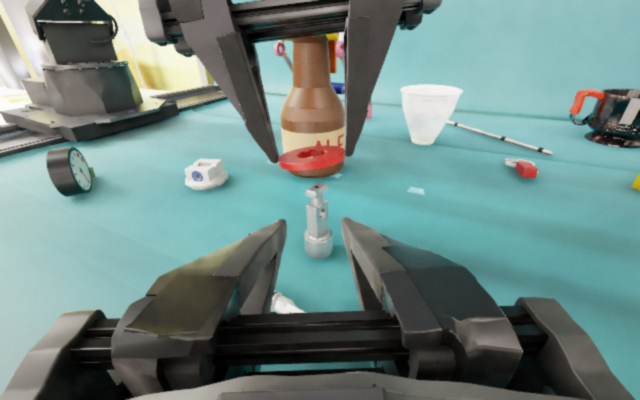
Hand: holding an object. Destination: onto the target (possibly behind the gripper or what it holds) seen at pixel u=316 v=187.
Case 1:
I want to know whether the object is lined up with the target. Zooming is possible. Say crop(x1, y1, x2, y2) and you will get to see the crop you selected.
crop(250, 100, 370, 220)
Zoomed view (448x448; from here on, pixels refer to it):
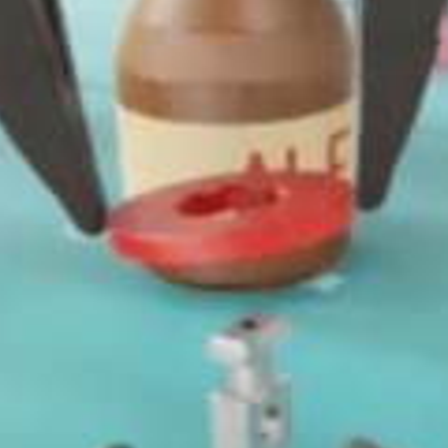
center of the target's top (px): (248, 325)
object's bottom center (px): (232, 227)
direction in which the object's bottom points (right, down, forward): [0.12, 0.91, 0.39]
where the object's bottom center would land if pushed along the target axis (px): (235, 319)
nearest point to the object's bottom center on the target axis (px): (245, 231)
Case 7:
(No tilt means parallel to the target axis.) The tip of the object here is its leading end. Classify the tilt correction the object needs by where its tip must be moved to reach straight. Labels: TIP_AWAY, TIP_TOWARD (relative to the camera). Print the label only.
TIP_AWAY
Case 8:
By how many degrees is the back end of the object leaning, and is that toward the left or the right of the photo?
5°, toward the left.
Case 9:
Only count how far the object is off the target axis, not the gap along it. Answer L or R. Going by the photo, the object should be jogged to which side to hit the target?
R
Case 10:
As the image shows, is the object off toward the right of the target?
No
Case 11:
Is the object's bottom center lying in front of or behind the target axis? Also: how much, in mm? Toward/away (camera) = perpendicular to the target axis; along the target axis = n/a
2 mm behind
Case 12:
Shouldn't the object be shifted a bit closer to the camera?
Yes
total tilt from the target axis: 9°
